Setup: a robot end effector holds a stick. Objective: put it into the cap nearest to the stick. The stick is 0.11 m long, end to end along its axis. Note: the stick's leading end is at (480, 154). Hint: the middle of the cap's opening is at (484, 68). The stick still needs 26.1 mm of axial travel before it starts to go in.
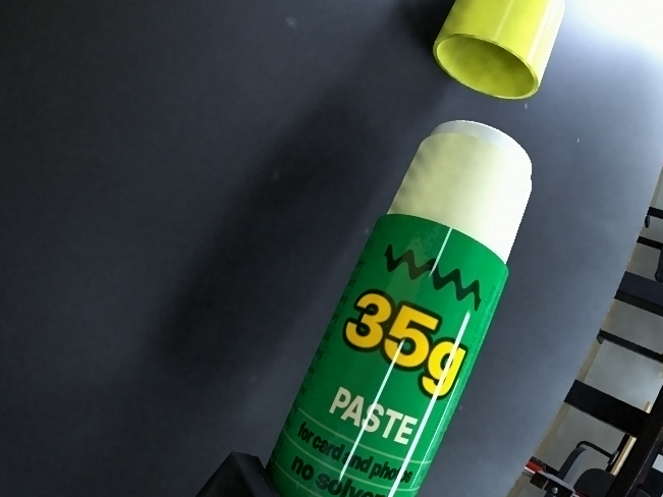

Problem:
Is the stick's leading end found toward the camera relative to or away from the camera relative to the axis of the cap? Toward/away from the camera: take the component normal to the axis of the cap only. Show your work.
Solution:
Leading end at (480, 154), cap at (484, 68)
Gap along the axis ≈ 26.1 mm
Pushed straight in, it lands at (516, 64)
Its miss has a component of 16.0 px toward the camera
Scale that way ≈ 1.85 px/mm
Offset = 16.0 / 1.85 = 8.6 mm
Answer: toward
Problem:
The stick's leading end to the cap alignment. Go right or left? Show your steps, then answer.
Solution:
Leading end at (480, 154), cap at (484, 68)
Gap along the axis ≈ 26.1 mm
Pushed straight in, it lands at (516, 64)
Its miss has a component of 27.6 px right
Scale that way ≈ 3.89 px/mm
Offset = 27.6 / 3.89 = 7.1 mm
Answer: left
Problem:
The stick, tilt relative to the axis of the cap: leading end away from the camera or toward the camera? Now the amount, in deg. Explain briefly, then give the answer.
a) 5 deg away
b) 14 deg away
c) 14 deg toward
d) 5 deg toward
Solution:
If it were straight, the stick would be seen about 72° from end-on
It's seen about 58° from end-on
Its tail end leans 72 - 58 = 14° toward the camera, so its leading end points away from the camera
Answer: b
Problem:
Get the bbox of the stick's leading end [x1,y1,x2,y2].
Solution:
[431, 118, 532, 184]
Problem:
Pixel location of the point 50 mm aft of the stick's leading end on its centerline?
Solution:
(394, 361)
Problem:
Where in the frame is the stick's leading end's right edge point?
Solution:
(529, 176)
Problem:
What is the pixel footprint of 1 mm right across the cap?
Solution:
3.7
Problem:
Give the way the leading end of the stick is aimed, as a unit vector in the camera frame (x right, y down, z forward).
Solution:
[0.40, -0.89, 0.23]
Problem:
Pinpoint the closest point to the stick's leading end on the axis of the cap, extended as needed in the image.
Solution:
(449, 152)
